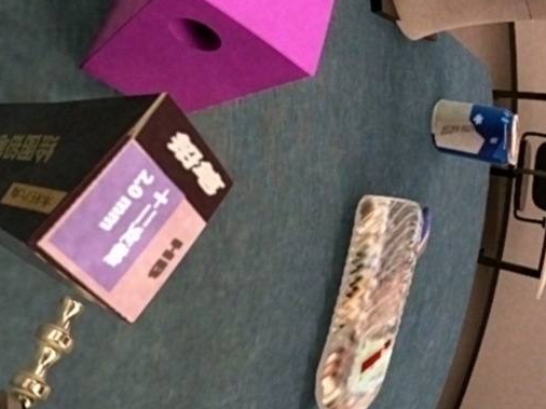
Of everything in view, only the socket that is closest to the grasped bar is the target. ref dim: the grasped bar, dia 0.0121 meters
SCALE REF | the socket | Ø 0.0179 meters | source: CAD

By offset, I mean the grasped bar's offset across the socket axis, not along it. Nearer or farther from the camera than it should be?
farther
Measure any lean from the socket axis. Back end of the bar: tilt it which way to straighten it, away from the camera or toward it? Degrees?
Away from the camera, 22°
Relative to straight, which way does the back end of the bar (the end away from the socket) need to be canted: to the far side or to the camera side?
Far side
